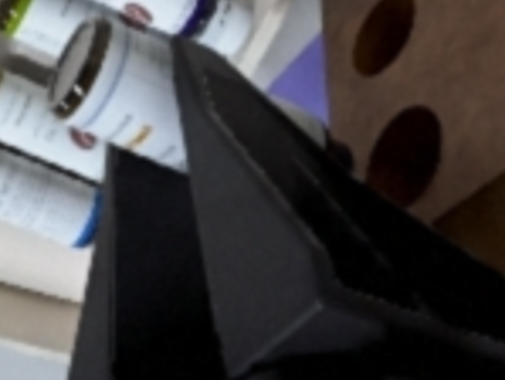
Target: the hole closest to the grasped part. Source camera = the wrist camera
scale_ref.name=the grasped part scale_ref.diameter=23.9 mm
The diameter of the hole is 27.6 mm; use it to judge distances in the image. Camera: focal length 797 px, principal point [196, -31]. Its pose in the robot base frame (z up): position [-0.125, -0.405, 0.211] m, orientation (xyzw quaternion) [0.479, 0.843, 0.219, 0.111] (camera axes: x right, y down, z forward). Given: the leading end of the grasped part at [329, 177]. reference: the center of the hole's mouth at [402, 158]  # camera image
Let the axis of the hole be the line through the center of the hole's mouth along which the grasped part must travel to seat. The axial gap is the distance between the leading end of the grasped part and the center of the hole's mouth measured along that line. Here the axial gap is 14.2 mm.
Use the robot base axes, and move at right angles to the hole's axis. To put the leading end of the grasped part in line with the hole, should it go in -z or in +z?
-z

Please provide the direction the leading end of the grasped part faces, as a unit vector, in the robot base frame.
[0.03, 1.00, -0.07]

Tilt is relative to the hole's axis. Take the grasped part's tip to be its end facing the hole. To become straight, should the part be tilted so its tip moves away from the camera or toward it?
It should be tilted so its tip moves toward the camera.

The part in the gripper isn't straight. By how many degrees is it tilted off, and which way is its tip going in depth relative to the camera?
5°, tip away from the camera

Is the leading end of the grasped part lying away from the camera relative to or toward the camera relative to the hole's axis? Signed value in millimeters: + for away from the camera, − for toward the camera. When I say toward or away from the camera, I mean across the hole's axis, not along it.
+3.1

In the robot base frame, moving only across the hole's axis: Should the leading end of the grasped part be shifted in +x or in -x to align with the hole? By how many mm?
11.4 mm -x

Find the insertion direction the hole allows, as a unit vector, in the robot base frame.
[0.00, 1.00, 0.00]

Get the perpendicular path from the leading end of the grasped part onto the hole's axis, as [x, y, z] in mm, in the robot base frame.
[-11.4, 0.0, -3.5]

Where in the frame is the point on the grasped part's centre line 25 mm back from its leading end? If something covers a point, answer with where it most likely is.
[244, 139]

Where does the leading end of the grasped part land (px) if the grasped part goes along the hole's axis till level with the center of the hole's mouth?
[377, 199]

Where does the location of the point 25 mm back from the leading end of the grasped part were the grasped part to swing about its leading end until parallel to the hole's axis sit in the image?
[241, 136]

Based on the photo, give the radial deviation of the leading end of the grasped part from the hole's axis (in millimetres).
12.0
